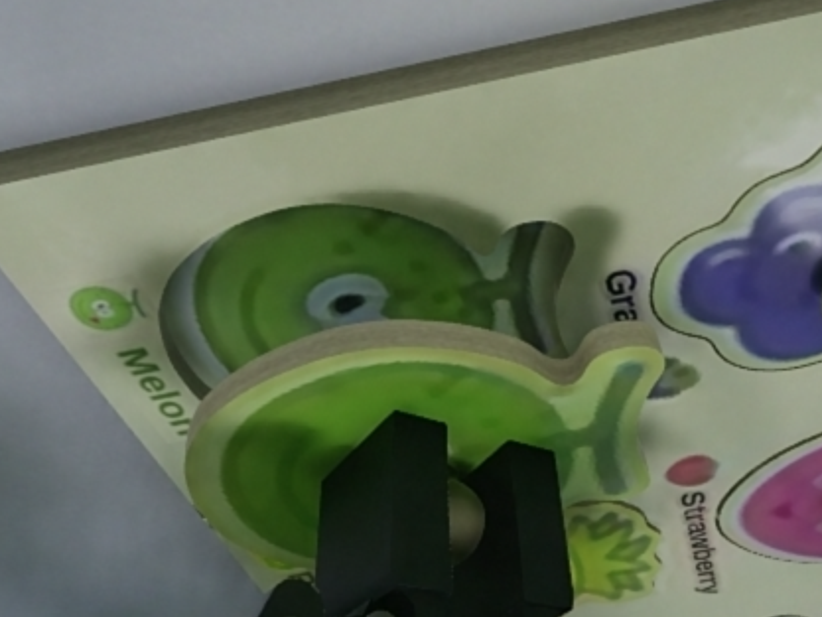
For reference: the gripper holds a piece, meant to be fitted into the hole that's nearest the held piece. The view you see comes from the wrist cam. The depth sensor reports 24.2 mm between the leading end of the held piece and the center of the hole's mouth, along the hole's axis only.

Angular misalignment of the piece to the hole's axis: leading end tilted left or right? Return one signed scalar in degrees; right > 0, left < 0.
-4
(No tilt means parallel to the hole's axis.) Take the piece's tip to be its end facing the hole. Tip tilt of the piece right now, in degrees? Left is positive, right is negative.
+4°
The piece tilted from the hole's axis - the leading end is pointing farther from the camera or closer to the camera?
closer
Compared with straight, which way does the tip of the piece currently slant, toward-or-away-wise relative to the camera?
Toward the camera
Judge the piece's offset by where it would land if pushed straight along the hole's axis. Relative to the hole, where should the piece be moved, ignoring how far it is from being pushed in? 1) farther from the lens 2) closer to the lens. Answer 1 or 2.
1
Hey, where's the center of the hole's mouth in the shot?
[386, 333]
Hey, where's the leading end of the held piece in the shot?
[443, 436]
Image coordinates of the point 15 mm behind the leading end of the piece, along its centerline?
[454, 543]
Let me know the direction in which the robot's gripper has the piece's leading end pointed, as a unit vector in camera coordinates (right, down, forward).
[-0.17, -0.73, 0.66]
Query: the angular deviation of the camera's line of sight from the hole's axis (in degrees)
49°
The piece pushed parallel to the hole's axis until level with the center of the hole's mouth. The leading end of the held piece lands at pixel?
[441, 298]
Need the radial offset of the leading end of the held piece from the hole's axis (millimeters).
10.9 mm
